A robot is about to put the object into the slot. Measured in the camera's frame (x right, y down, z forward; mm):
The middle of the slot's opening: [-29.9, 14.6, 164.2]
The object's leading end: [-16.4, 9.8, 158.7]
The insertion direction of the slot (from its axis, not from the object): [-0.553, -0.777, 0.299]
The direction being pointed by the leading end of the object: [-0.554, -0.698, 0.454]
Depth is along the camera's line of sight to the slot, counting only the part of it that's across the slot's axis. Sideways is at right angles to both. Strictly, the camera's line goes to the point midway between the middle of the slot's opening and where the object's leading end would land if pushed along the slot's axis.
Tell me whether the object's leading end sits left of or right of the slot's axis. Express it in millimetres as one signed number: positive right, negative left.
13
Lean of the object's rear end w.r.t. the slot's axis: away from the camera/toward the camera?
Toward
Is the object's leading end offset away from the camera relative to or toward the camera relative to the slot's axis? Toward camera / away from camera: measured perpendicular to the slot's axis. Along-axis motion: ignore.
Toward
